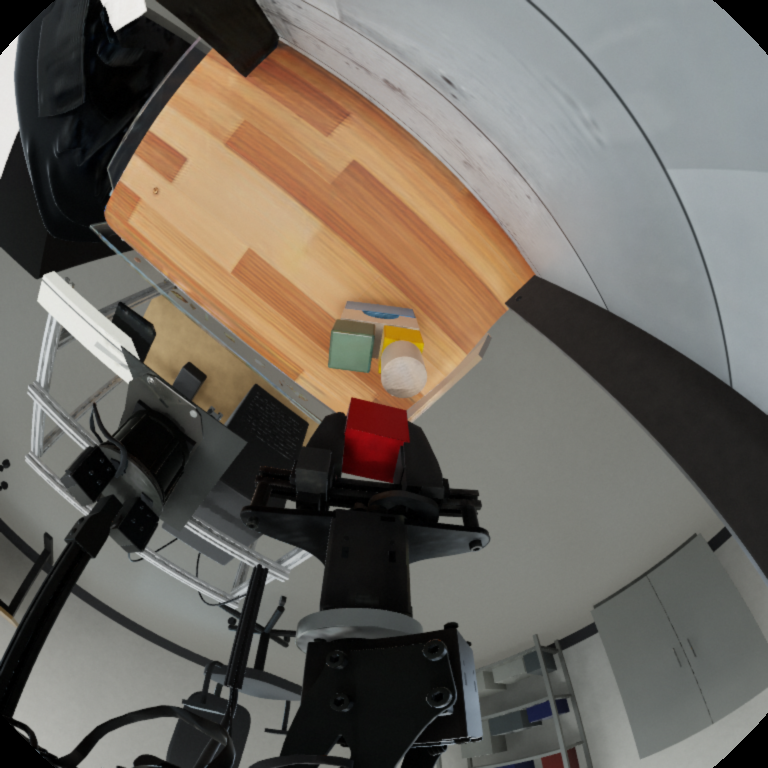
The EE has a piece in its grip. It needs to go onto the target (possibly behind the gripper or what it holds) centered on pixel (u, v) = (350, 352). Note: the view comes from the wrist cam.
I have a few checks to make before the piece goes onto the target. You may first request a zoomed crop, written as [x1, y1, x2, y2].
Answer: [220, 280, 440, 500]
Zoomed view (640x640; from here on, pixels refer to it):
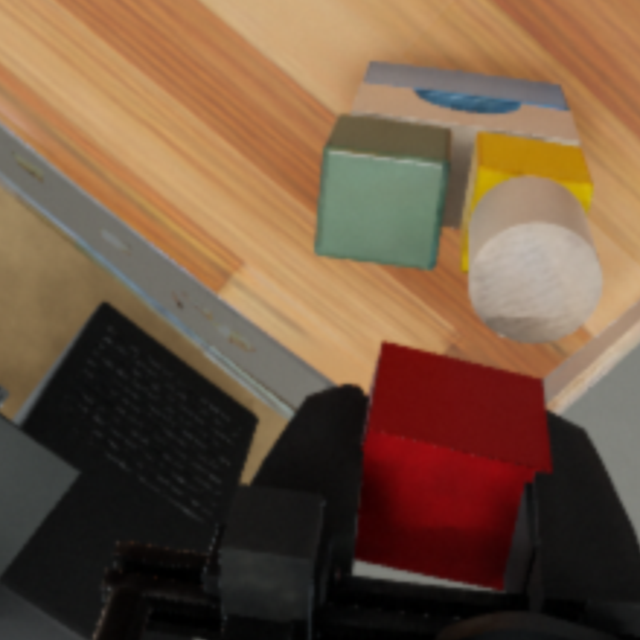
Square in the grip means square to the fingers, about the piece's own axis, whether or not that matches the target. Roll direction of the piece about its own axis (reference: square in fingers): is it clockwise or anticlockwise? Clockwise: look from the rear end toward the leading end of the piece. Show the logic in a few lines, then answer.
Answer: Across its leading end, its midline runs from [365, 402] to [521, 438]
Square in the fingers, that would run from [363, 411] to [523, 430]
So it's rolled about 7° clockwise
So: clockwise
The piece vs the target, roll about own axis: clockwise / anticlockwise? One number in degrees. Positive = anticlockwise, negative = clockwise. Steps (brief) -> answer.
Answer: Across its leading end, its midline runs from [365, 402] to [521, 438]
Matched to the target, that would run from [363, 410] to [523, 430]
So it's rolled about 7° clockwise
So: -7
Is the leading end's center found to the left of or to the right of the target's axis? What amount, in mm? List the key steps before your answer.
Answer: Leading end at [443, 421], target at [380, 211]
Gap along the axis ≈ 61.7 mm
Pushed straight on, it lands at [448, 280]
Its miss has a component of 75.7 px to the right
Scale that way ≈ 4.15 px/mm
Offset = 75.7 / 4.15 = 18.2 mm
So: 18.2 mm right
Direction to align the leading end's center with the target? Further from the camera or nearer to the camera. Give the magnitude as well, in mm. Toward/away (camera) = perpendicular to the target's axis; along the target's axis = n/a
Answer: 16.0 mm nearer
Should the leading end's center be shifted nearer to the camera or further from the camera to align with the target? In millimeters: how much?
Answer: 16.0 mm nearer
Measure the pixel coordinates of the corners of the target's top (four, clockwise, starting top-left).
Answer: [322, 146], [451, 163], [435, 273], [312, 258]
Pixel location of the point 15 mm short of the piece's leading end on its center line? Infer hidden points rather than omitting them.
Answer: [441, 467]
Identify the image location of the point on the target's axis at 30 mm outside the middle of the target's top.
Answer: [369, 264]
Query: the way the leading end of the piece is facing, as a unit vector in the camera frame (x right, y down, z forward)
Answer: [0.00, -0.46, 0.89]
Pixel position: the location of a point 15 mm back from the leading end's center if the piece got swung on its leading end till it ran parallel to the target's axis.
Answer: [442, 467]
